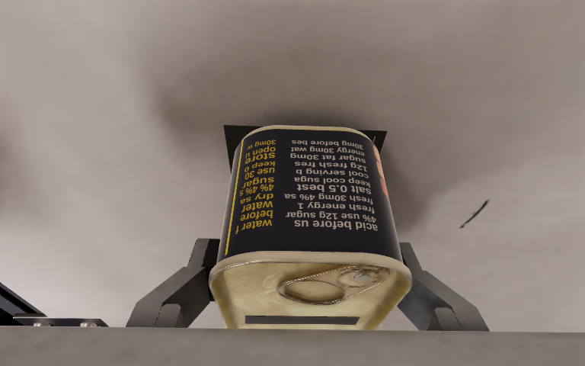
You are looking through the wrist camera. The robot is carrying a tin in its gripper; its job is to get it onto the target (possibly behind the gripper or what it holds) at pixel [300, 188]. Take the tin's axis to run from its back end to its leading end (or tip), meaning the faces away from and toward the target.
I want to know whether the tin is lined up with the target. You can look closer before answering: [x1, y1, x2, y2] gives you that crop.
[190, 0, 510, 320]
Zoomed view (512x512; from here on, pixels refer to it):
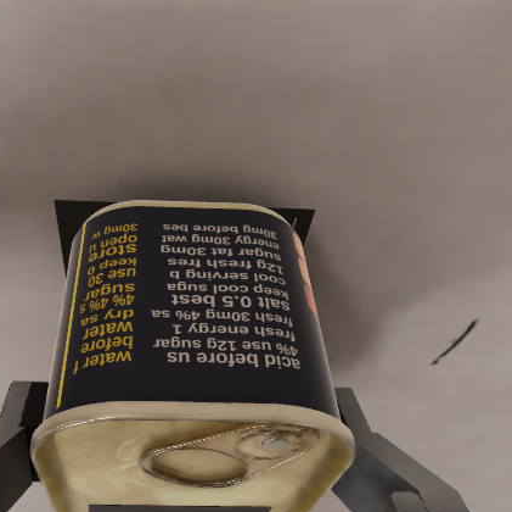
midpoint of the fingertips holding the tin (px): [180, 400]
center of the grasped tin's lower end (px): [178, 323]
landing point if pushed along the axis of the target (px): [177, 303]
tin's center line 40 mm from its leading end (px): [180, 468]
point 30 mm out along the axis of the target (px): [178, 396]
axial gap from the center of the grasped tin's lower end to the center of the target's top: 0.70 cm
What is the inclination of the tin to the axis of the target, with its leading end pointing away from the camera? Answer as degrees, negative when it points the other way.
-4
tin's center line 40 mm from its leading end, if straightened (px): [180, 464]
